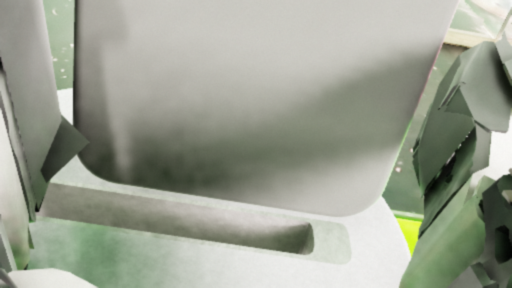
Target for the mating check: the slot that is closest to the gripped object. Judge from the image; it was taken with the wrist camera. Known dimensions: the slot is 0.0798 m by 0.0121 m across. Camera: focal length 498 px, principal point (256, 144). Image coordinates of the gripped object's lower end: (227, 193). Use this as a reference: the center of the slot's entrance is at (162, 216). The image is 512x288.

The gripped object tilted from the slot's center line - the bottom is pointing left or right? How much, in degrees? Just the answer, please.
Left, 1 deg
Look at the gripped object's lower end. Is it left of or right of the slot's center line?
Right
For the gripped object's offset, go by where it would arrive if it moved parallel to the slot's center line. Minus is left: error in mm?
15.6 mm
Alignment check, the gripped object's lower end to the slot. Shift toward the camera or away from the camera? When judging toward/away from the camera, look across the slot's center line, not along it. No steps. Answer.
Toward
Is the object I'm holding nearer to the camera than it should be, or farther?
It's farther than it should be.
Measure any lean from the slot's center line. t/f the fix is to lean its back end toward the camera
true
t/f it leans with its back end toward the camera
false
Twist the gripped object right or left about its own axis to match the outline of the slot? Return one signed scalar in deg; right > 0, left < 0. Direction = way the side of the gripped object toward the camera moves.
-1
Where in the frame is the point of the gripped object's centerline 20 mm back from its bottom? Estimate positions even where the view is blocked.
(240, 127)
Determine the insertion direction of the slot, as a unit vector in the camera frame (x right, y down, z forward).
[-0.18, 0.79, 0.58]
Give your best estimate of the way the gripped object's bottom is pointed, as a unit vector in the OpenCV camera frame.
[-0.19, 0.85, 0.49]
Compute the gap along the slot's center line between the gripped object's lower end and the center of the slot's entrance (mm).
5.2 mm
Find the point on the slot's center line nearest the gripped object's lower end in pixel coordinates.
(163, 201)
